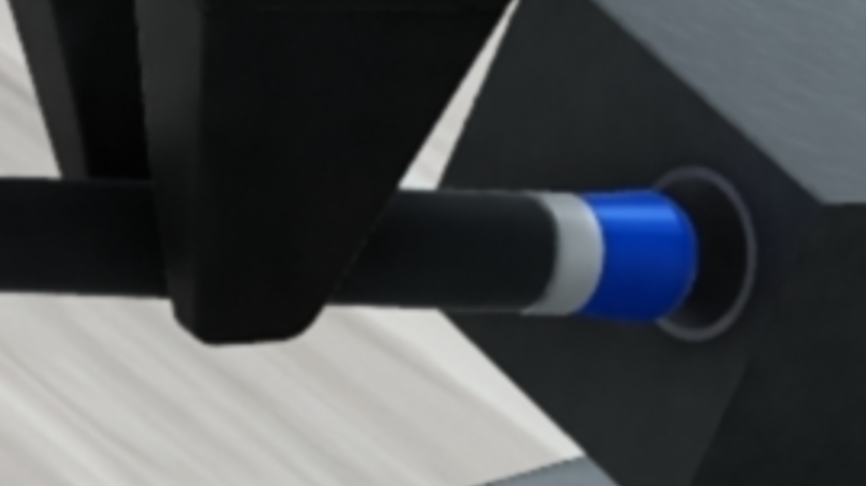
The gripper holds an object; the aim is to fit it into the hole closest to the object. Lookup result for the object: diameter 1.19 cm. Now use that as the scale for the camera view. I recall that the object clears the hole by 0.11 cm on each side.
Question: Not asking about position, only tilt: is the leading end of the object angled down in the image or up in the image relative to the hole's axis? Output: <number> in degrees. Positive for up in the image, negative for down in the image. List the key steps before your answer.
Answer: Leading end at x=664, y=257
50 mm back along its center line: x=198, y=241
If it were straight, that would be at x=228, y=269
The difference has a component of 29.7 px up in the image
At about 12.19 px/mm, that's 29.7 / 12.19 = 2.4 mm
Its rear end leans asin(2.4 / 50) = 3° that way, so its leading end points down in the image
=> -3

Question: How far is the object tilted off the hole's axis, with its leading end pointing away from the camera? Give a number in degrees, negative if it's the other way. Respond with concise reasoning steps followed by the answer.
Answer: Leading end at x=664, y=257
50 mm back along its center line: x=198, y=241
If it were straight, that would be at x=228, y=269
The difference has a component of 31.1 px away from the camera
At about 7.92 px/mm, that's 31.1 / 7.92 = 3.9 mm
Its rear end leans asin(3.9 / 50) = 4° that way, so its leading end points toward the camera
=> -4

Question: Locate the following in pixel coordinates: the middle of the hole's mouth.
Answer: x=692, y=253

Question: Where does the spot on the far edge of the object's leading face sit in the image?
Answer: x=624, y=258

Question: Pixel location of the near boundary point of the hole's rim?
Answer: x=748, y=251

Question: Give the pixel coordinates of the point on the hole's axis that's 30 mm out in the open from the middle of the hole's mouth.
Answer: x=446, y=260

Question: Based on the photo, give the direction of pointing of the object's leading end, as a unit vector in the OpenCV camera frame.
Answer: [0.67, 0.03, 0.74]

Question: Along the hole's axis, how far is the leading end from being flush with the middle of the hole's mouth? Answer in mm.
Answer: 4.4 mm

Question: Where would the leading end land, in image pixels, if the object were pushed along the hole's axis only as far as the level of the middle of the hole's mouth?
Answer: x=698, y=256
